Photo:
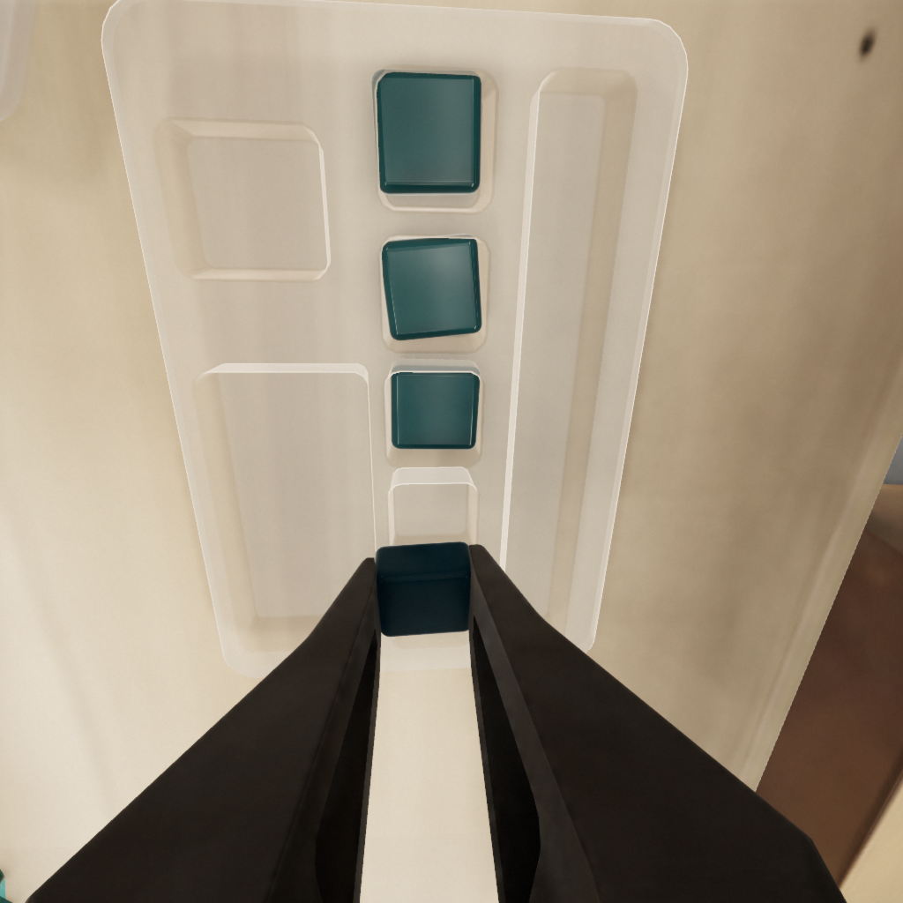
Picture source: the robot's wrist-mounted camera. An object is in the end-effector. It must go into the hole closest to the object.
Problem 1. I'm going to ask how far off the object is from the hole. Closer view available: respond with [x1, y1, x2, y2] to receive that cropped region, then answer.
[320, 450, 530, 660]
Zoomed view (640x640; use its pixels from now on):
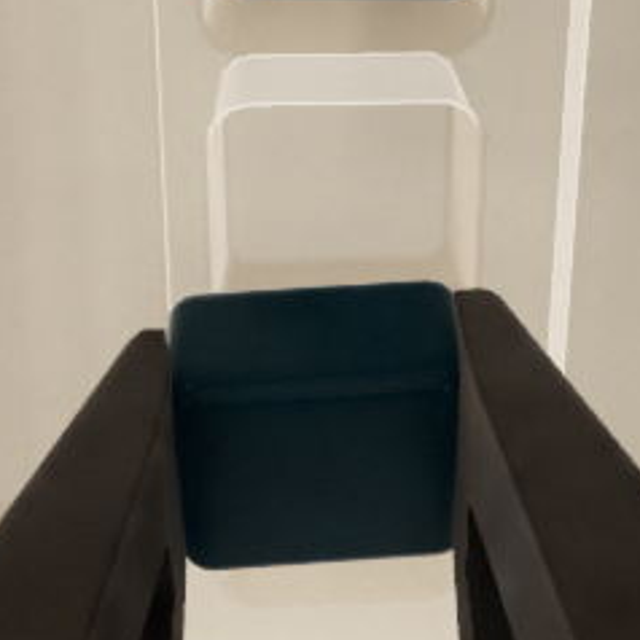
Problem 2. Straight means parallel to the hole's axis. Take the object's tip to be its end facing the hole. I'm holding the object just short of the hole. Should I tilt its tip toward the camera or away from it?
Away from the camera.
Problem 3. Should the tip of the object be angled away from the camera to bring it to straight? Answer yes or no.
yes
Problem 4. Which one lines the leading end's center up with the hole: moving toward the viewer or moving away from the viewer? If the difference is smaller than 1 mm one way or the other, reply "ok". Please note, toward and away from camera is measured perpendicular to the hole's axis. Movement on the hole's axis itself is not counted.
Toward
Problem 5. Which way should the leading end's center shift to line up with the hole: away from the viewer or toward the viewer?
Toward
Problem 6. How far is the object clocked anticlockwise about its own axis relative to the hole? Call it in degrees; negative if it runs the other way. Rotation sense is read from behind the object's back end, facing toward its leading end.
3
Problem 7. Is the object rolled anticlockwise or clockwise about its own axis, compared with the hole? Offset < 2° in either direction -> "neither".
Anticlockwise
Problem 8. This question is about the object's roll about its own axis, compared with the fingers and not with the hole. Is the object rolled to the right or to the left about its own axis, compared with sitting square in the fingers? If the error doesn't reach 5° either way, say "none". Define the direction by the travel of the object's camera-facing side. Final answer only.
none
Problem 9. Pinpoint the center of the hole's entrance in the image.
(345, 232)
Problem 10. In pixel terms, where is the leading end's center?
(317, 373)
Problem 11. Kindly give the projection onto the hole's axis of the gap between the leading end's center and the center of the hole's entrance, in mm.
15.0 mm
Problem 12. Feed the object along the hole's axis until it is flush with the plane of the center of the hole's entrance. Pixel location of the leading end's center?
(311, 262)
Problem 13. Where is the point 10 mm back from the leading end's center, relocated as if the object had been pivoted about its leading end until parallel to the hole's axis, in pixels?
(322, 463)
